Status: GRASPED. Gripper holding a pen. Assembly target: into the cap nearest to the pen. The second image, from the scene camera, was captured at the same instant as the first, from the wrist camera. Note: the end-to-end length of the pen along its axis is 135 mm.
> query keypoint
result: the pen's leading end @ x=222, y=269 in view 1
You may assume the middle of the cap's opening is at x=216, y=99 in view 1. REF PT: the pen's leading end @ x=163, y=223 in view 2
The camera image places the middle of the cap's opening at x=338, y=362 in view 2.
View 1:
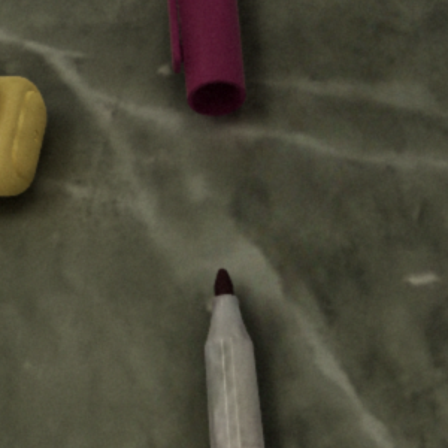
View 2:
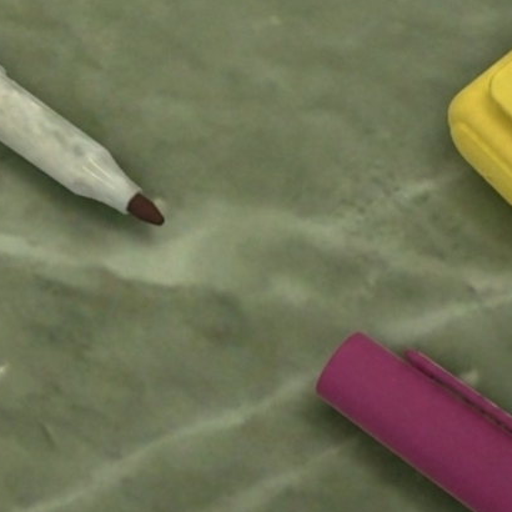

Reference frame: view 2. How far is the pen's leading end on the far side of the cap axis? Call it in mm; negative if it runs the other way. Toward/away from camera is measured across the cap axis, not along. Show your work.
View 2: leading end at x=163, y=223, cap at x=338, y=362
View 1: leading end at x=222, y=269, cap at x=216, y=99
Let g be the gap along the axis, d the offset away from view 2's camera, and s the offset downward in view 2
s ≈ -1.7 mm
In view 2 it looks 32.2 mm out along the axis: 0.97 g - 0.25 d = 32.2
In view 1 it looks 28.0 mm out along the axis: 0.8 g + 0.59 d + 0.06 s = 28.0
Solving: g = 33.7 mm, d = 1.9 mm
Answer: +1.9
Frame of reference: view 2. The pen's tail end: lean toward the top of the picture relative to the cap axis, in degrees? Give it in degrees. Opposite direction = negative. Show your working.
Leading end at x=163, y=223
20 mm back along its center line: x=59, y=149
If it were straight, that would be at x=59, y=149
The difference has a component of 0.5 px toward the top of the picture
At about 6.76 px/mm, that's 0.5 / 6.76 = 0.1 mm
Its tail end leans asin(0.1 / 20) = 0° that way
Answer: 0
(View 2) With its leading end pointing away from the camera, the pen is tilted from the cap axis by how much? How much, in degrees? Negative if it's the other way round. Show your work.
Leading end at x=163, y=223
20 mm back along its center line: x=59, y=149
If it were straight, that would be at x=59, y=149
The difference has a component of 0.1 px further from the camera
At about 2.6 px/mm, that's 0.1 / 2.6 = 0.0 mm
Its tail end leans asin(0.0 / 20) = 0° that way
Answer: 0
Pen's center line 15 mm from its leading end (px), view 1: x=229, y=352
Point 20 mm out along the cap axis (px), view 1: x=225, y=193
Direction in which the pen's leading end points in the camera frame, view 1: [-0.07, -0.91, 0.40]
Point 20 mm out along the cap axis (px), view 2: x=227, y=282
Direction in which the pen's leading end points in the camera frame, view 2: [0.76, 0.54, -0.37]
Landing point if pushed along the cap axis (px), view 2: x=348, y=354
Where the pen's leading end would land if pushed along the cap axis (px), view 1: x=207, y=105
